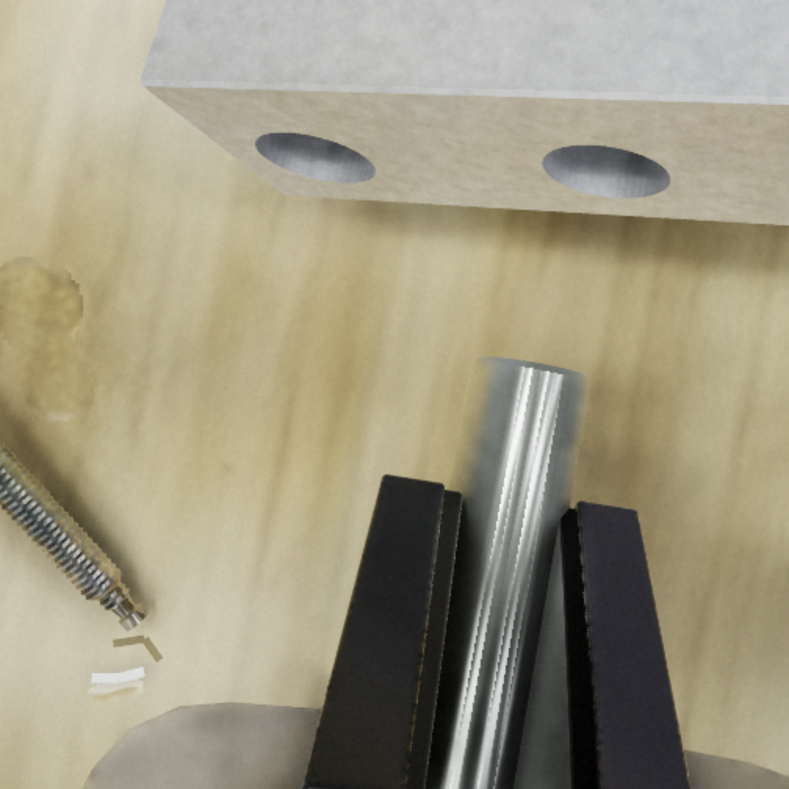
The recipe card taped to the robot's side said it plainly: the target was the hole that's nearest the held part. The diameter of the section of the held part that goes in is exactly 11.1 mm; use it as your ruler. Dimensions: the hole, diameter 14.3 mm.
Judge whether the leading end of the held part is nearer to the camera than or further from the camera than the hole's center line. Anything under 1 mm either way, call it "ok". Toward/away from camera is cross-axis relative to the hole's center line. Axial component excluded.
Nearer
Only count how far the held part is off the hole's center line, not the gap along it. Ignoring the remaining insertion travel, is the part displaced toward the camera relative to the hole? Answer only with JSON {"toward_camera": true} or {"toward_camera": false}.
{"toward_camera": true}
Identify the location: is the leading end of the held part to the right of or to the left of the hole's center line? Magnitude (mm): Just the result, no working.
4.2 mm left
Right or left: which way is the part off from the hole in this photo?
It's off to the left.
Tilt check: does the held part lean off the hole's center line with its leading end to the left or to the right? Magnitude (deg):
1° right
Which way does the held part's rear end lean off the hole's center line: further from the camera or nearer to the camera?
Further
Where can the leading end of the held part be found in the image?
(532, 366)
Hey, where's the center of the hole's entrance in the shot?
(606, 173)
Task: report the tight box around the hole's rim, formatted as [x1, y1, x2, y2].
[542, 145, 670, 198]
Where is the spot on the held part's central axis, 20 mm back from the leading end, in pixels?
(492, 593)
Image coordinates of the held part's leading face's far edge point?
(532, 371)
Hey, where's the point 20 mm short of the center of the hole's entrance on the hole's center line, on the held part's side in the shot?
(578, 349)
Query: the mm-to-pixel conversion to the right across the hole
9.1
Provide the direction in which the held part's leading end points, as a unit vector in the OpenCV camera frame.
[0.16, -0.96, 0.22]
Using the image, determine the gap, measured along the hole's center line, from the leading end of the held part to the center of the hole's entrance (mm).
24.5
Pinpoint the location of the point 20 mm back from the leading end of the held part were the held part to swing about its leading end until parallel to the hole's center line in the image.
(493, 595)
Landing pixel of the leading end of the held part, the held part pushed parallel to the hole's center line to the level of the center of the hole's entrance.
(572, 127)
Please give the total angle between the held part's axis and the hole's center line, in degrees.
6
